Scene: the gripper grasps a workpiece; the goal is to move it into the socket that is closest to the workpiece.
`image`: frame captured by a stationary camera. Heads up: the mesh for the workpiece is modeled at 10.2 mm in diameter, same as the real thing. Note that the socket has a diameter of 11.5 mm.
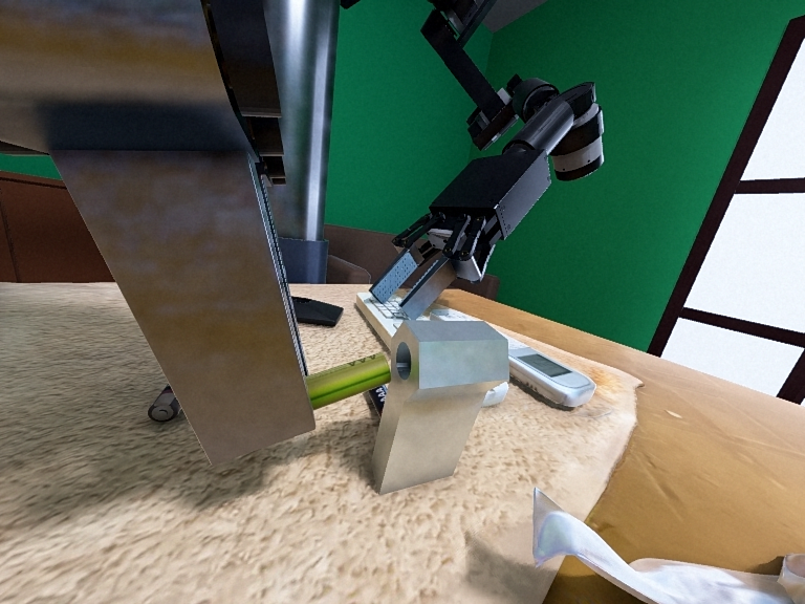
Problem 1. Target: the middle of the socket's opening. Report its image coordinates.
(403, 360)
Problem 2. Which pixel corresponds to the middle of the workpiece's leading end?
(386, 366)
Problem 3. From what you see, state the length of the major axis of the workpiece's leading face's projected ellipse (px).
31 px
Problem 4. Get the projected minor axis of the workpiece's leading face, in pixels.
6 px
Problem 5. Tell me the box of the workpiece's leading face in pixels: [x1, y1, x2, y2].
[381, 351, 392, 381]
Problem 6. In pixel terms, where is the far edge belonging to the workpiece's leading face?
(383, 366)
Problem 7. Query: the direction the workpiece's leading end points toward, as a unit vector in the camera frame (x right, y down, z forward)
[0.91, -0.24, 0.33]
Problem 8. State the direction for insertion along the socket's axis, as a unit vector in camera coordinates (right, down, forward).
[0.92, 0.04, 0.40]
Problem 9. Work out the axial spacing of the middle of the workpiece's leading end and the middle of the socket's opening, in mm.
2.5 mm
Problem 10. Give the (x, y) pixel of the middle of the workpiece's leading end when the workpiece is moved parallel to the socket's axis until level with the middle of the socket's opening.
(393, 366)
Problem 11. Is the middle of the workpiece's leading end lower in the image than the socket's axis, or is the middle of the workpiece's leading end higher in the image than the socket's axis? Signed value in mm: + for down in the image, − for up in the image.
1.6
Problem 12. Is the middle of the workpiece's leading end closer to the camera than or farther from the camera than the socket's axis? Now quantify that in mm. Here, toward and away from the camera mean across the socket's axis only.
Farther, 8.3 mm
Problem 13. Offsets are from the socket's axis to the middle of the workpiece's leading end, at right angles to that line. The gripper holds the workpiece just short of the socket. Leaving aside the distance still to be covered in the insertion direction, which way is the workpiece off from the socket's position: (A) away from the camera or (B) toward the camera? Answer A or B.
A
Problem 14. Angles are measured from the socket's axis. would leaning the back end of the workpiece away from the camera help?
no
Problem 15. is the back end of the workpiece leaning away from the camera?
yes
